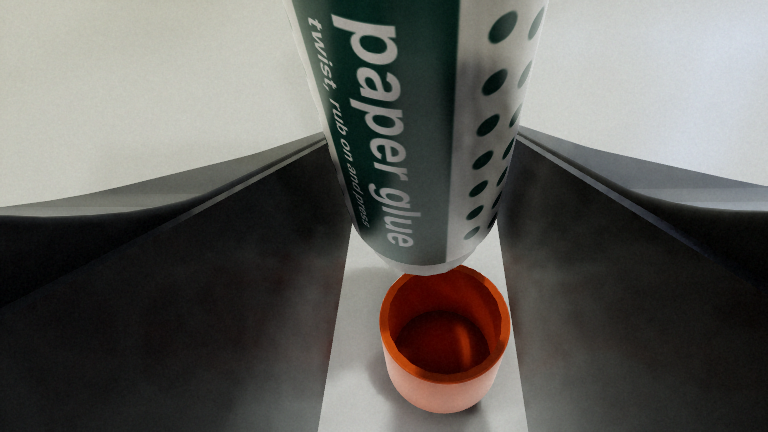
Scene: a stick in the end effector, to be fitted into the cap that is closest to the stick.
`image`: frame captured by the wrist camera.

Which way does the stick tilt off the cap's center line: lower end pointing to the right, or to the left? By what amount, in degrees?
1° right
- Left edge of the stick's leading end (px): (365, 218)
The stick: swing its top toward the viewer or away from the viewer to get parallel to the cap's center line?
Away
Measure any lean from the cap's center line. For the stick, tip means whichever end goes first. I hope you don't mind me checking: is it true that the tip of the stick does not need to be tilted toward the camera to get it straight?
No
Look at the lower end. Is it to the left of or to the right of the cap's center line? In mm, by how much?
5 mm left
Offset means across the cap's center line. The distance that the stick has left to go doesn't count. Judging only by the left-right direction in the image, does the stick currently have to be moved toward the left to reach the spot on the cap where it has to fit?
No
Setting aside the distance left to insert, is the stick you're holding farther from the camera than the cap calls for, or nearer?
Farther
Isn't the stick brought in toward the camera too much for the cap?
No
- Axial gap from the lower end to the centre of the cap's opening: 22 mm
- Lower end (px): (423, 220)
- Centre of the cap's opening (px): (444, 318)
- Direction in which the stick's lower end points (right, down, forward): [0.08, 0.45, 0.89]
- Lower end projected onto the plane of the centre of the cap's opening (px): (423, 271)
